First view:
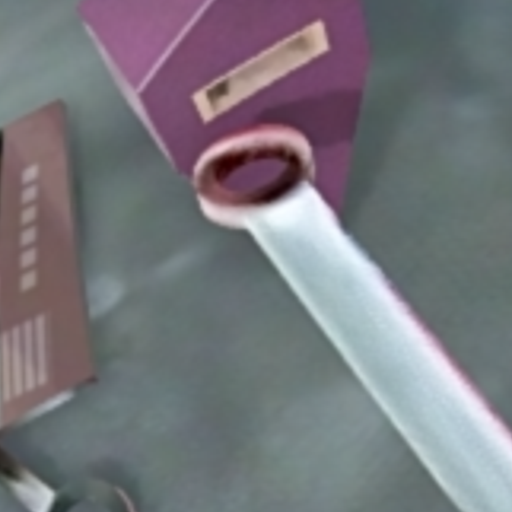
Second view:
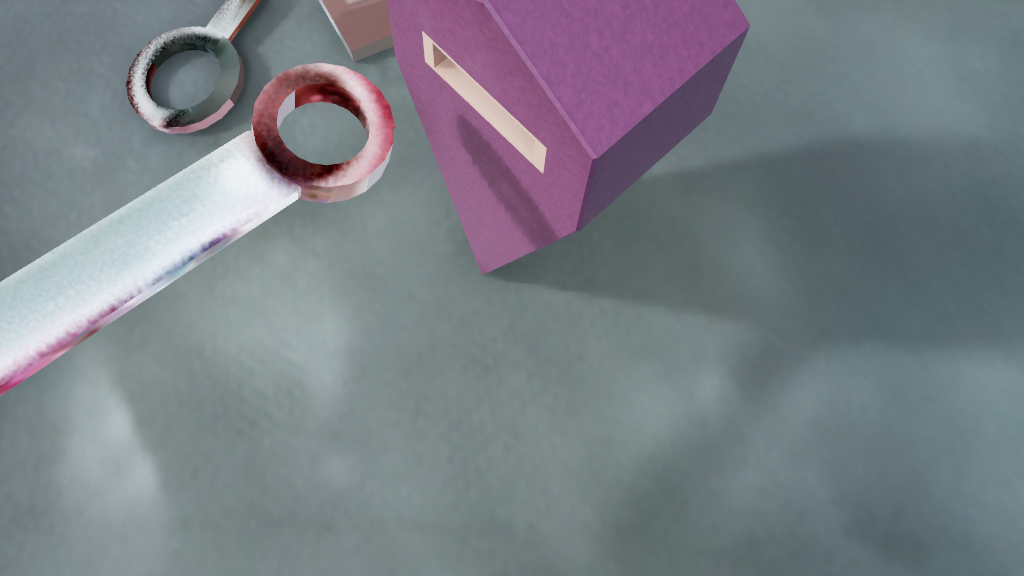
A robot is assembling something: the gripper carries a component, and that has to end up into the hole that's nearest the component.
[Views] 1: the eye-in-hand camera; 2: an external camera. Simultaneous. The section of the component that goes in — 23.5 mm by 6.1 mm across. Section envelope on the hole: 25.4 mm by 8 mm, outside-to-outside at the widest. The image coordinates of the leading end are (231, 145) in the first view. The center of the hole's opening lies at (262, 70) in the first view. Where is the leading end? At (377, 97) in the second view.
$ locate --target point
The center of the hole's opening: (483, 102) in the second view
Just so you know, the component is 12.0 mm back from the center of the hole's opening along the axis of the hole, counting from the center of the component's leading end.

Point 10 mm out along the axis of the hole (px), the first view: (283, 96)
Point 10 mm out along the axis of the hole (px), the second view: (439, 138)
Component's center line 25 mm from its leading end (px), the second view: (259, 173)
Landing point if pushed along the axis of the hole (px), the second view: (428, 57)
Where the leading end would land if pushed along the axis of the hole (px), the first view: (206, 112)
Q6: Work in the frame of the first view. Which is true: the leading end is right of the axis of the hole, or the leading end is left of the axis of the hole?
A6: Left
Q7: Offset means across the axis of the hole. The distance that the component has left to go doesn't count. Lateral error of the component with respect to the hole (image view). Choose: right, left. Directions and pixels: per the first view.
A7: Left
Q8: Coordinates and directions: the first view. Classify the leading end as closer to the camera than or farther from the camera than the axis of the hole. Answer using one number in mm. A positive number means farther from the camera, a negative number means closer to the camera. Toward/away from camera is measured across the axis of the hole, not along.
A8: -0.5
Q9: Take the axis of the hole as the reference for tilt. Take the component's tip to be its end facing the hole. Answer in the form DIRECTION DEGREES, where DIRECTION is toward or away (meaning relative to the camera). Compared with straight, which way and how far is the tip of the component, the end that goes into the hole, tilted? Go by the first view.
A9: away 9
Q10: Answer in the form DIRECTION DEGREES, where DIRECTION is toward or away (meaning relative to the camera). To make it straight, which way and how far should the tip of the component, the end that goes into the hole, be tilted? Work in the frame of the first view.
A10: toward 9
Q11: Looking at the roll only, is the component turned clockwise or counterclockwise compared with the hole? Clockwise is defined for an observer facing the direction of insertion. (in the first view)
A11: Clockwise
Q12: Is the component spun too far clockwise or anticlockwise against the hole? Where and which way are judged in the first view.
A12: clockwise
